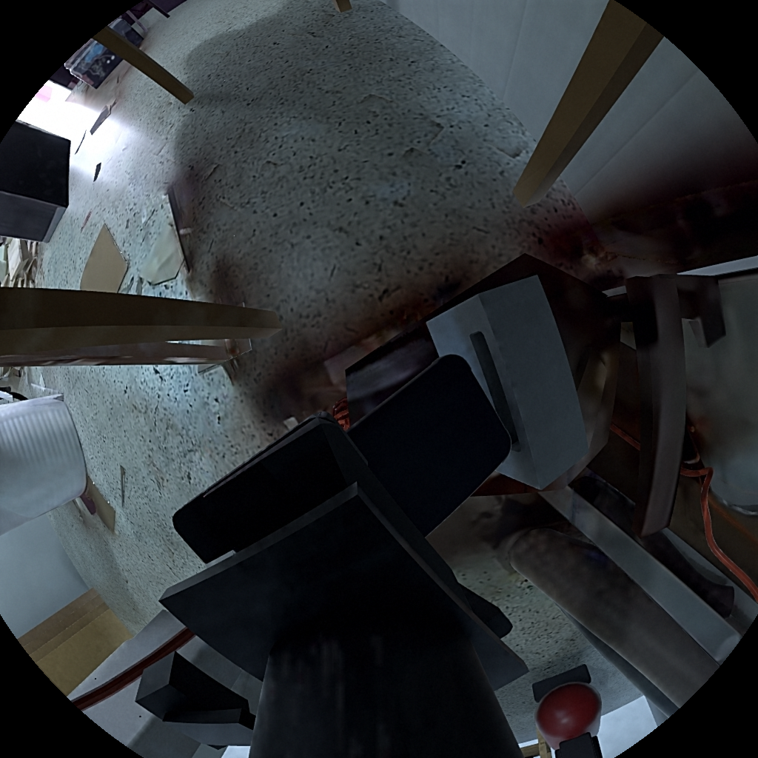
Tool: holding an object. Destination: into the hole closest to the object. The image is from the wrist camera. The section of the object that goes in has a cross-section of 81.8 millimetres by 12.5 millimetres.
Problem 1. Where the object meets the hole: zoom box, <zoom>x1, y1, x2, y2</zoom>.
<zoom>360, 240, 600, 480</zoom>
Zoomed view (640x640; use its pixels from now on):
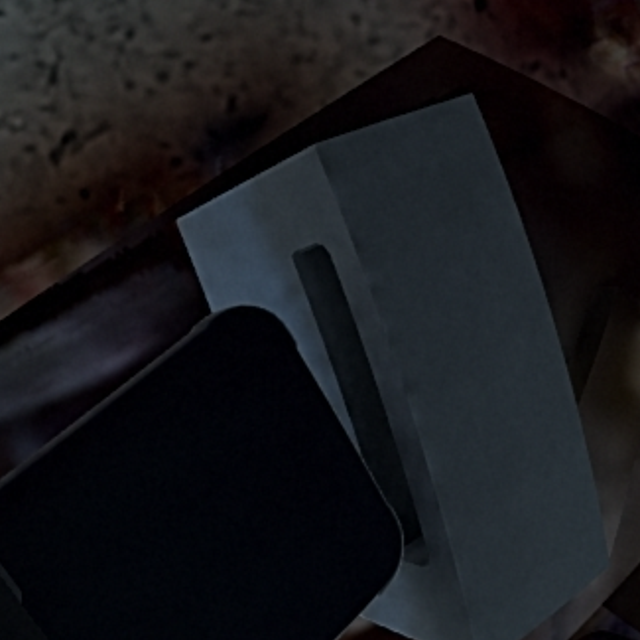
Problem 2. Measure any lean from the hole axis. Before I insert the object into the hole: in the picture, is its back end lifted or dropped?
Dropped
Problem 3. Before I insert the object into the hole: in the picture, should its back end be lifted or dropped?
Lifted
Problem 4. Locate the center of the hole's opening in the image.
[365, 411]
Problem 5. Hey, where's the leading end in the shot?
[336, 427]
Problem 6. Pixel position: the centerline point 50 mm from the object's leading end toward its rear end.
[191, 560]
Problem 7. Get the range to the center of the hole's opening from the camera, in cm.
20.8 cm
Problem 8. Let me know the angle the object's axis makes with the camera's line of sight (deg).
59 deg
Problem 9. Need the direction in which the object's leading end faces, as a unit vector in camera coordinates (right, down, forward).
[0.77, -0.56, 0.30]
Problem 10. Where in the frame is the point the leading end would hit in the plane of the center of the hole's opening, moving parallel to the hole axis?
[365, 411]
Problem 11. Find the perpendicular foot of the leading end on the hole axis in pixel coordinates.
[336, 426]
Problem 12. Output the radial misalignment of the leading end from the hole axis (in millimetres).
0.3 mm
